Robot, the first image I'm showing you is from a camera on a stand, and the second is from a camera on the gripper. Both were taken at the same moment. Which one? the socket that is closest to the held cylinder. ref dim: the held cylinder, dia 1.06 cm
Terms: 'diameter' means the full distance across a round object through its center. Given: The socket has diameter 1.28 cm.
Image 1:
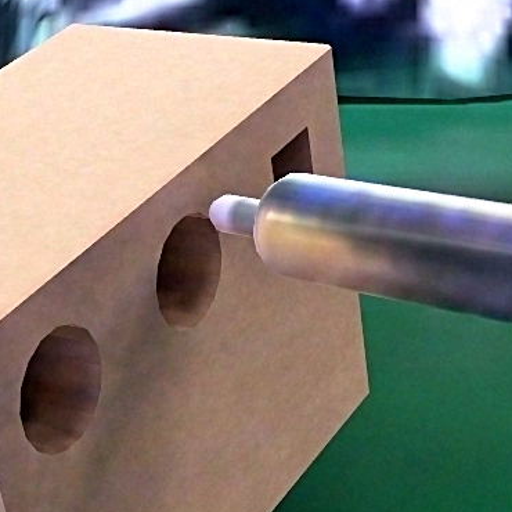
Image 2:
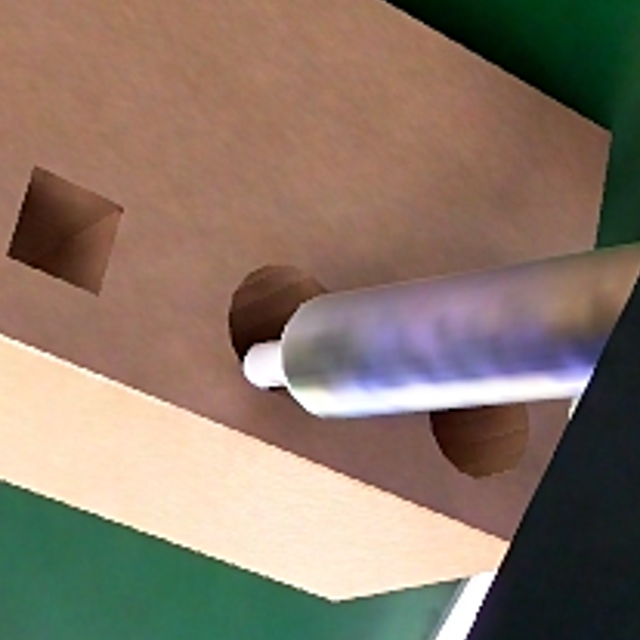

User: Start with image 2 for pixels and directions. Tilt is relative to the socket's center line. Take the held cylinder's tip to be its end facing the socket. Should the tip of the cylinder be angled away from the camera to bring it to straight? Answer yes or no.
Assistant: yes
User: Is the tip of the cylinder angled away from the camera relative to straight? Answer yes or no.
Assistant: no
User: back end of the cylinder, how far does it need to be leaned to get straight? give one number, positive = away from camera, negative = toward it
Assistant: -4°
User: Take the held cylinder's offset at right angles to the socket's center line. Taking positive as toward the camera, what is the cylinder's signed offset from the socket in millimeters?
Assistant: +6.5 mm
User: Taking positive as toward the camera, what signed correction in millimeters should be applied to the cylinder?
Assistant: -6.5 mm
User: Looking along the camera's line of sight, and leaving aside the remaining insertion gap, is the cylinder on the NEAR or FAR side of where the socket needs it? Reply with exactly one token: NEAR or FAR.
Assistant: NEAR
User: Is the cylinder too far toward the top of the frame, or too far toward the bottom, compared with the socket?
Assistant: Too far toward the bottom
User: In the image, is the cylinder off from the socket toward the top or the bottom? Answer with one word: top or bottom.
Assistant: bottom
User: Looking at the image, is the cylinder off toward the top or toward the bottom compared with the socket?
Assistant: It's off toward the bottom of the image.
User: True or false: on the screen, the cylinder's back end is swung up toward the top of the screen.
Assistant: False
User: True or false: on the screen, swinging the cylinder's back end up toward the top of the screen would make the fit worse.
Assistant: False
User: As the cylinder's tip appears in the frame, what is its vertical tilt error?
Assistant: Tip tilted up
